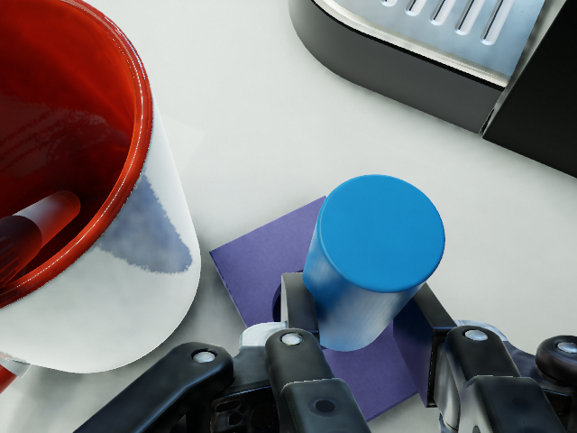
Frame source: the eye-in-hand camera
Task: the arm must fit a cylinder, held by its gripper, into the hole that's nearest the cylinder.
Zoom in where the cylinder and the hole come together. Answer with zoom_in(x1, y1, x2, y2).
zoom_in(220, 190, 440, 410)
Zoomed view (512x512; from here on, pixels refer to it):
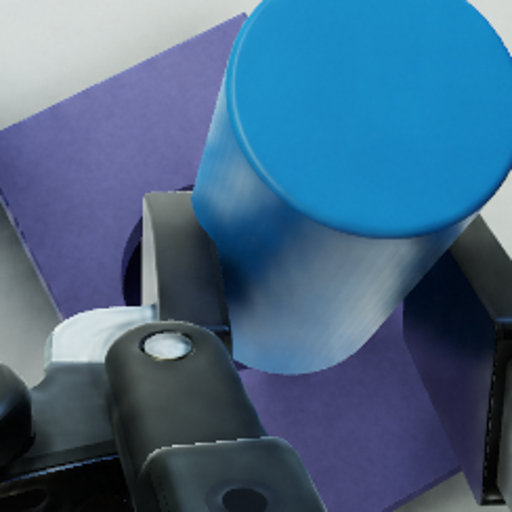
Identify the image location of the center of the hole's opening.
[218, 274]
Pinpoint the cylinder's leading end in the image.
[283, 268]
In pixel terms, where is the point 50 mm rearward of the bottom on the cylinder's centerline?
[356, 128]
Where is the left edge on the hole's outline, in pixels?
[120, 274]
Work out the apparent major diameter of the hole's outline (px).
195 px
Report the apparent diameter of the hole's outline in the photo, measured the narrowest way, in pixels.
189 px
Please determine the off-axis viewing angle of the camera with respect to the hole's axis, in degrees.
14°
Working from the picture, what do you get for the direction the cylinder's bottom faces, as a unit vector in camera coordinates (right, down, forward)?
[-0.07, 0.43, 0.90]
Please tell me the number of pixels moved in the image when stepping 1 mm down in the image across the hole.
6.3
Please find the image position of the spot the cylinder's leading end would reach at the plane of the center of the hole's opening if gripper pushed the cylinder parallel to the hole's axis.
[268, 308]
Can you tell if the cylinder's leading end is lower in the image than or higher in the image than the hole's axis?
Lower
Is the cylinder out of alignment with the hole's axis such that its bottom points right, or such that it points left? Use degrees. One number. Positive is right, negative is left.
-3
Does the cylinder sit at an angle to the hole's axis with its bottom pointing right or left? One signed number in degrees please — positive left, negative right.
3
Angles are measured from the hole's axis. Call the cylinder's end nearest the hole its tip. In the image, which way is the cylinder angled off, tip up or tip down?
Tip down
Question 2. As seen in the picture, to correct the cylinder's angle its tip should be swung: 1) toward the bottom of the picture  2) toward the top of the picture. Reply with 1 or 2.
2
